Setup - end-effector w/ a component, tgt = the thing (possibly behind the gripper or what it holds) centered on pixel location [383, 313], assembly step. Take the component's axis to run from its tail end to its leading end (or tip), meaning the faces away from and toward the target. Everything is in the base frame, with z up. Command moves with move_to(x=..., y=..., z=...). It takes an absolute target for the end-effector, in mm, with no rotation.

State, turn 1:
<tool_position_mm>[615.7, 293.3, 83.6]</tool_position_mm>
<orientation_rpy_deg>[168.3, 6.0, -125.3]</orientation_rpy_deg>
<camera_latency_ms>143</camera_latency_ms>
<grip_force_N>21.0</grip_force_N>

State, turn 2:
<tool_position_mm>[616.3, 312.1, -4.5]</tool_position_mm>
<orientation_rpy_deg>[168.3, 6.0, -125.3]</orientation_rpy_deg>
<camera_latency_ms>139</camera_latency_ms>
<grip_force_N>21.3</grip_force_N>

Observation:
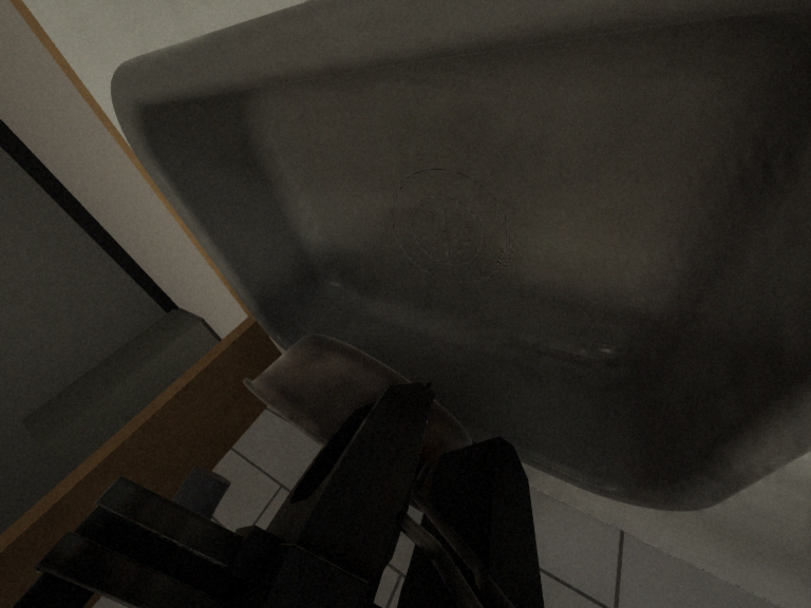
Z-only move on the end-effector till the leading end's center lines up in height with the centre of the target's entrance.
move_to(x=616.3, y=312.1, z=-18.9)
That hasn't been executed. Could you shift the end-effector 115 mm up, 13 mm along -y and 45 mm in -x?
move_to(x=571.3, y=299.1, z=110.5)
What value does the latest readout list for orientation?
[168.3, 6.0, -125.3]
